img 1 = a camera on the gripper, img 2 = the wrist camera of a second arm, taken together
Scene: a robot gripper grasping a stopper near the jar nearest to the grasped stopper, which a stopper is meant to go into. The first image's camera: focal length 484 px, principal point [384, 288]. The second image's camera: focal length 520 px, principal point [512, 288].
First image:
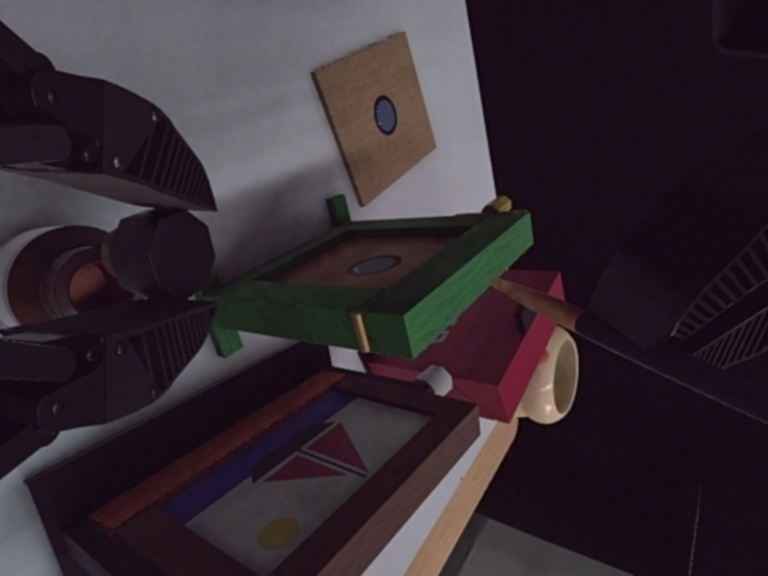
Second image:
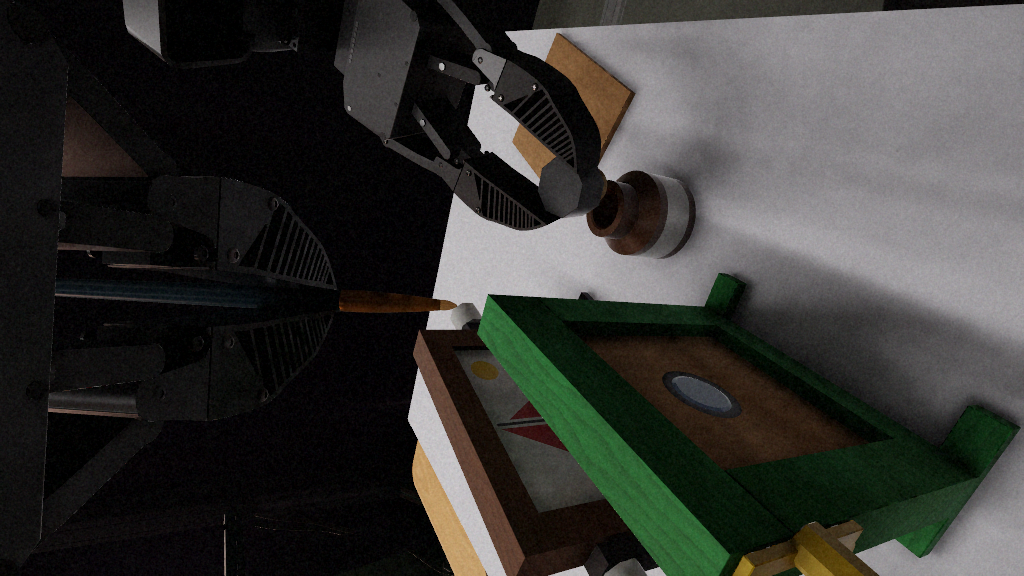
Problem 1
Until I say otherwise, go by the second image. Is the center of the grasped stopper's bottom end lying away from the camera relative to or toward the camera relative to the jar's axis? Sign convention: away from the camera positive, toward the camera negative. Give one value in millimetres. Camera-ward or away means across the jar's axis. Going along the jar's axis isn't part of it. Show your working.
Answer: The second image: leading end at [593, 185], jar at [603, 208]
The first image: leading end at [123, 253], jar at [103, 289]
Let g be the gap along the axis, d the offset away from the second image's camera, and s the offset downward in the second image
s ≈ -12.0 mm
In the second image it looks 8.1 mm out along the axis: 0.77 g + 0.63 d + 0.02 s = 8.1
In the first image it looks 4.7 mm out along the axis: 0.38 g - 0.7 d + 0.6 s = 4.7
Solving: g = 17.1 mm, d = -7.7 mm
Answer: -7.7

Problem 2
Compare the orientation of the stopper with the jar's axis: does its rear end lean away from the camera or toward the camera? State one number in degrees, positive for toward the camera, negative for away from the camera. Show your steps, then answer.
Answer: Leading end at [593, 185]
20 mm back along its center line: [570, 186]
If it were straight, that would be at [565, 179]
The difference has a component of 5.2 px toward the camera
At about 1.06 px/mm, that's 5.2 / 1.06 = 4.9 mm
Its rear end leans asin(4.9 / 20) = 14° that way, so its leading end points away from the camera
Answer: 14

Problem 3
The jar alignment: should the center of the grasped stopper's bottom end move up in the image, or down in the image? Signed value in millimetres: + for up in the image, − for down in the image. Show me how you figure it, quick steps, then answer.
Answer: Leading end at [593, 185], jar at [603, 208]
Gap along the axis ≈ 17.1 mm
Pushed straight in, it lands at [616, 189]
Its miss has a component of 20.8 px up in the image
Scale that way ≈ 1.73 px/mm
Offset = 20.8 / 1.73 = 12.0 mm
Answer: -12.0

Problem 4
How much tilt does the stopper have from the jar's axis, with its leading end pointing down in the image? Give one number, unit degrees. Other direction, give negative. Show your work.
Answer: Leading end at [593, 185]
20 mm back along its center line: [570, 186]
If it were straight, that would be at [565, 179]
The difference has a component of 6.4 px down in the image
At about 1.89 px/mm, that's 6.4 / 1.89 = 3.4 mm
Its rear end leans asin(3.4 / 20) = 10° that way, so its leading end points up in the image
Answer: -10
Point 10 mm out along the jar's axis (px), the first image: [114, 290]
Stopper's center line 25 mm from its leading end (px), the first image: [176, 254]
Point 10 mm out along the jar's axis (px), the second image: [590, 206]
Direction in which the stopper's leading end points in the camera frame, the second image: [0.73, -0.17, 0.66]
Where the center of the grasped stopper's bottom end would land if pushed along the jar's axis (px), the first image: [103, 253]
